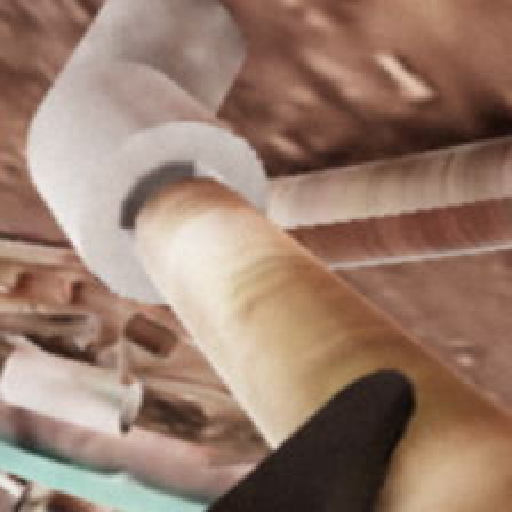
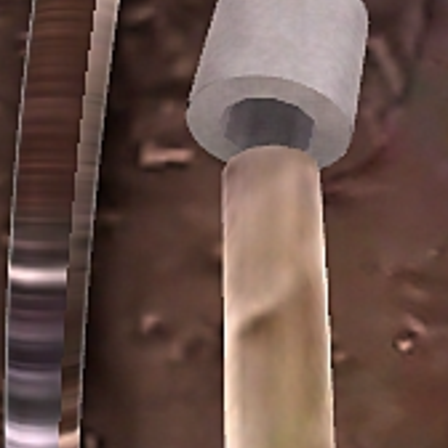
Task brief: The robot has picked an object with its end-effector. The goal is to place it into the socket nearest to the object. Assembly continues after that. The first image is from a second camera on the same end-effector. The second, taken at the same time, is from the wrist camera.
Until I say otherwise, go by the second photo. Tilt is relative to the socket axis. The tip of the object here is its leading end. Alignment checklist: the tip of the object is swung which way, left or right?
left
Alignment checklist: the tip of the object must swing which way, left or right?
right
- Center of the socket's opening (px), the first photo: (176, 215)
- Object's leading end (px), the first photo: (192, 233)
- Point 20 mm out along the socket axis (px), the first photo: (222, 265)
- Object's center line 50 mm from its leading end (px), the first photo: (299, 348)
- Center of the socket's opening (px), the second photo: (268, 128)
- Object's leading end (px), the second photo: (271, 172)
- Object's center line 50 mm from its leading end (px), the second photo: (279, 408)
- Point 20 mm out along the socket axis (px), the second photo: (252, 205)
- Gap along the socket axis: 11.3 mm
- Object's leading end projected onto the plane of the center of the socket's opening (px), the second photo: (279, 130)
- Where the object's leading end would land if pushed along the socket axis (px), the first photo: (168, 206)
